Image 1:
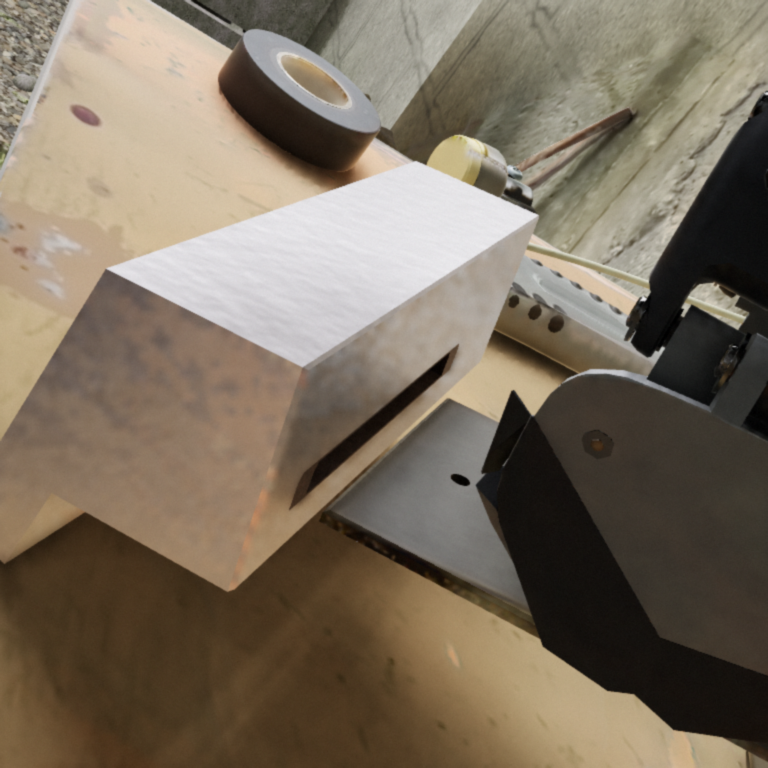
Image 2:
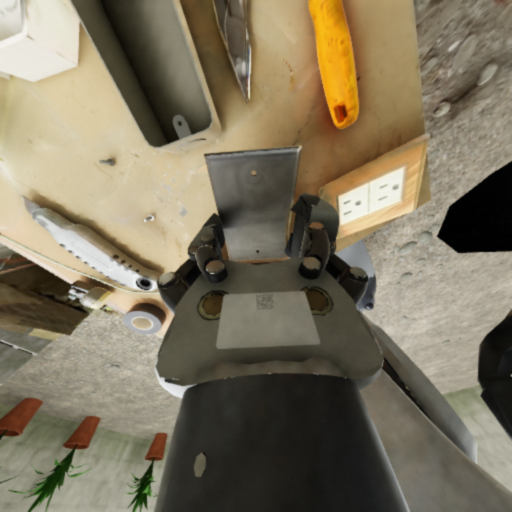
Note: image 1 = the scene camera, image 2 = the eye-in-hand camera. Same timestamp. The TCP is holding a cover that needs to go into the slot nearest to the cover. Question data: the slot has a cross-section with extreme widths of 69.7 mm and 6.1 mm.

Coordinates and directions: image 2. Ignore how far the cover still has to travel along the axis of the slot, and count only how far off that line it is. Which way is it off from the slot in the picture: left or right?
Right
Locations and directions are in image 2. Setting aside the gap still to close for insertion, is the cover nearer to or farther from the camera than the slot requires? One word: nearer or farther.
farther
